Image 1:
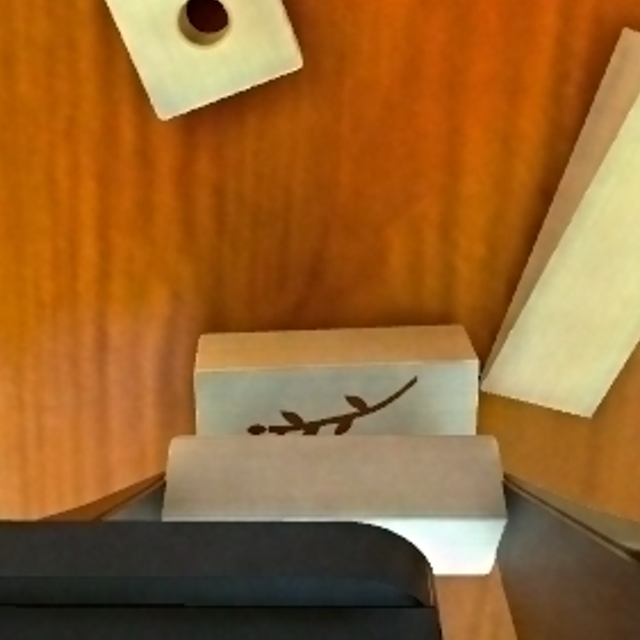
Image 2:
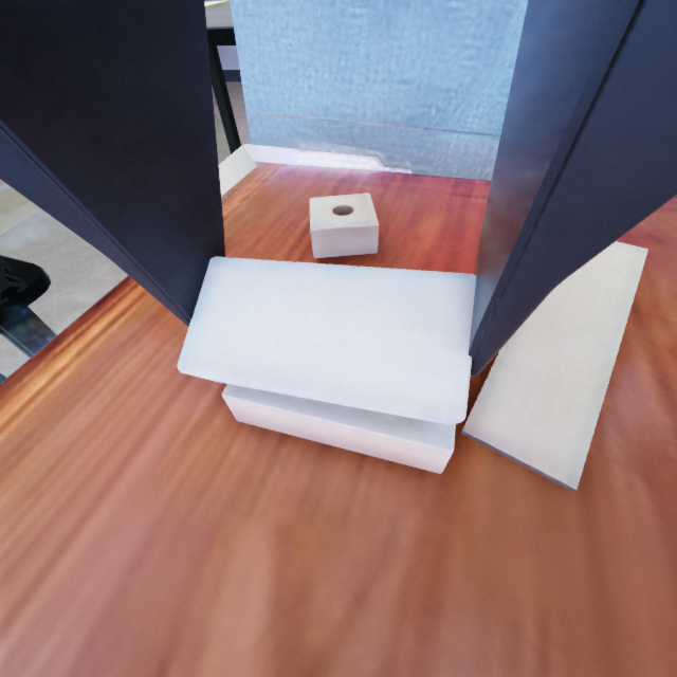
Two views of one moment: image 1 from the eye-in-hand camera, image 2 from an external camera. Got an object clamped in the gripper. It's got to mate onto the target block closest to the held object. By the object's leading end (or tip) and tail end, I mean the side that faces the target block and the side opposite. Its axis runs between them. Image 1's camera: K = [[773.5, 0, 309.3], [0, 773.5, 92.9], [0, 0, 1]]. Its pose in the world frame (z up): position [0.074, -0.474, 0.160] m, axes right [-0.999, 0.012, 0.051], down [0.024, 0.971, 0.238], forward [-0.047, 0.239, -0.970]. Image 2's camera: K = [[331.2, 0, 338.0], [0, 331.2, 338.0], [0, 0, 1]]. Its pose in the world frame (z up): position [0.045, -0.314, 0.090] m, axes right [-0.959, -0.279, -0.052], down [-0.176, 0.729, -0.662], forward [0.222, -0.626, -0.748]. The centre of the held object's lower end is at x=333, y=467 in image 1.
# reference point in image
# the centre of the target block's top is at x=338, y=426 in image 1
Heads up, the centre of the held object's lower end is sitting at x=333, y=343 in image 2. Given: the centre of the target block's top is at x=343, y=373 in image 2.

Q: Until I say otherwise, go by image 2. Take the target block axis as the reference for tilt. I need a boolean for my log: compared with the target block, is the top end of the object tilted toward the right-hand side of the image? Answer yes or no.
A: no
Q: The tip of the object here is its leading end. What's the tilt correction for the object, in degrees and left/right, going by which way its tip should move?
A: 12° left
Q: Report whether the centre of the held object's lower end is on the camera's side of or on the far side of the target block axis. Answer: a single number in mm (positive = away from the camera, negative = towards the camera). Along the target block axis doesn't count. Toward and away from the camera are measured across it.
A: 0.7
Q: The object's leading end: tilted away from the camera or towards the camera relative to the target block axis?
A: away
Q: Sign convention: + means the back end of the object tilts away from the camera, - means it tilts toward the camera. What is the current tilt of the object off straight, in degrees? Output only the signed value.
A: -24
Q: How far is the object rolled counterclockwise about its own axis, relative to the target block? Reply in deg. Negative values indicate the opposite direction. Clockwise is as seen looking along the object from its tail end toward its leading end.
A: 1
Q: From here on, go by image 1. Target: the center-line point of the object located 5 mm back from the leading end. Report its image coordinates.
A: x=333, y=493
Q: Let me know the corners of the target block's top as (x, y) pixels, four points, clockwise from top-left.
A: x=191, y=370, x=481, y=358, x=475, y=478, x=198, y=492
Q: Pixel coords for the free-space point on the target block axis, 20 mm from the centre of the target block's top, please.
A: x=347, y=494
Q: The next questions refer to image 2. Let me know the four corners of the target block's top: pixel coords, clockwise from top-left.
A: x=265, y=318, x=461, y=353, x=455, y=453, x=218, y=395
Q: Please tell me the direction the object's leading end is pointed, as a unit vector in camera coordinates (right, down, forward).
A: [0.23, 0.27, 0.94]
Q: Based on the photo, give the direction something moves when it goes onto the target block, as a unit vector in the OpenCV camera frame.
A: [0.05, 0.66, 0.75]
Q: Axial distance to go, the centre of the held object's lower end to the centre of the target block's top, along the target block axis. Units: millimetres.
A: 12.3 mm
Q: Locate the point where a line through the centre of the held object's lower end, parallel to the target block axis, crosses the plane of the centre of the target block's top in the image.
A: x=336, y=372
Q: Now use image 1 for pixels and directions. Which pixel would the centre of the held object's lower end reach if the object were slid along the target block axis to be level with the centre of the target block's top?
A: x=328, y=426
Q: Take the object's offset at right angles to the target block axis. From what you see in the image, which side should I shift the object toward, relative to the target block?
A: The right
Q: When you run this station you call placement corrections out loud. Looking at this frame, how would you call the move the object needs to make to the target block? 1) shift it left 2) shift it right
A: 2
